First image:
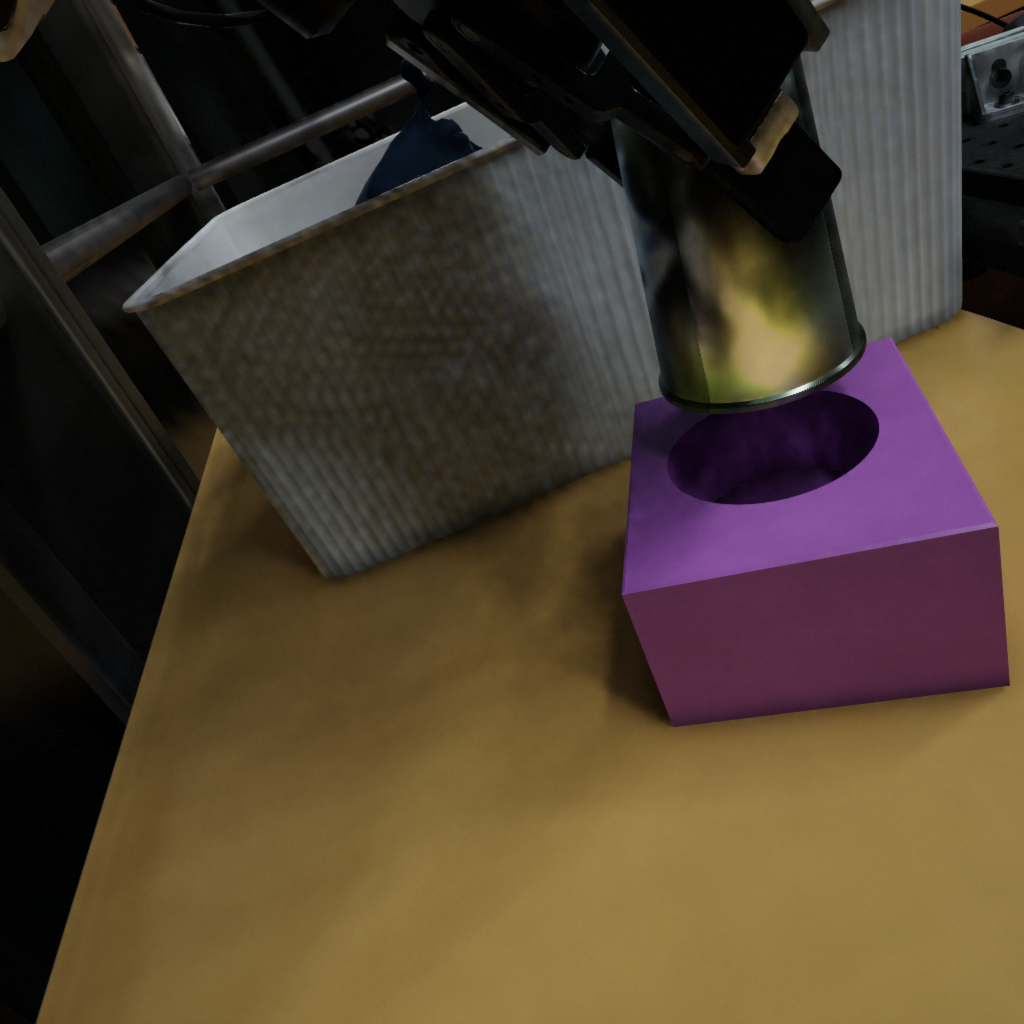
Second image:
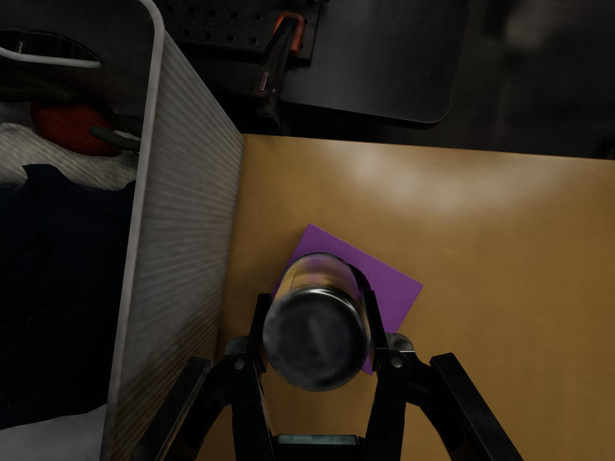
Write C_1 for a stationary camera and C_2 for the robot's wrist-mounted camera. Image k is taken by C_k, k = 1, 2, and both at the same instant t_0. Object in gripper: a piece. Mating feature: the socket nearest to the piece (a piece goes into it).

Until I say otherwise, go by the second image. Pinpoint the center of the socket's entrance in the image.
[335, 297]

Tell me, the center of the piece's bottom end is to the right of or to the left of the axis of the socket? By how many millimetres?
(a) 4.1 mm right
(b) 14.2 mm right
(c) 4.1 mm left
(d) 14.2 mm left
d

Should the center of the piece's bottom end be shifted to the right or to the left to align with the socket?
right

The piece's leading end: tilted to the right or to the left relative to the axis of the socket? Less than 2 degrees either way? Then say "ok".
ok

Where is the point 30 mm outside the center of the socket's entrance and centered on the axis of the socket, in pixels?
[336, 308]

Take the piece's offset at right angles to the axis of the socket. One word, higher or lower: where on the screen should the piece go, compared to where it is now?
lower

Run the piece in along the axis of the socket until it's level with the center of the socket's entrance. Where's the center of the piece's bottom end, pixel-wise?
[319, 285]

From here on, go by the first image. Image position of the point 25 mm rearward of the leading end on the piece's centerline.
[743, 290]

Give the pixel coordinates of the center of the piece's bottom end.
[758, 360]

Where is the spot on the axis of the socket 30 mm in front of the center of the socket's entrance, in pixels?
[748, 362]

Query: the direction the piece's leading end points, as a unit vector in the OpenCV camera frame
[0.34, 0.79, 0.51]

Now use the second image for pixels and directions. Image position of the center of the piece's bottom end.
[319, 291]

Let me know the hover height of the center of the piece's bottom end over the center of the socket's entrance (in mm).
21.5 mm

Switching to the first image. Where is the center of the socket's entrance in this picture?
[767, 442]

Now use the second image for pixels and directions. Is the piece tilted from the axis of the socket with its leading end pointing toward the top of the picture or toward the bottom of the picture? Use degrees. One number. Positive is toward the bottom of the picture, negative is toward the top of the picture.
1

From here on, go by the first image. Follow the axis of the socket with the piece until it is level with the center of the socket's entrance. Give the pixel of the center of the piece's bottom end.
[770, 415]

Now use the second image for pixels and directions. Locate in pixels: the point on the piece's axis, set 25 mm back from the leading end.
[318, 300]

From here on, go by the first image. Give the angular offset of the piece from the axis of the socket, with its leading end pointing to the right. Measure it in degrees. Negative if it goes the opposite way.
-1

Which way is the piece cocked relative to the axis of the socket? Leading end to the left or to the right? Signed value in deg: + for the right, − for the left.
-1
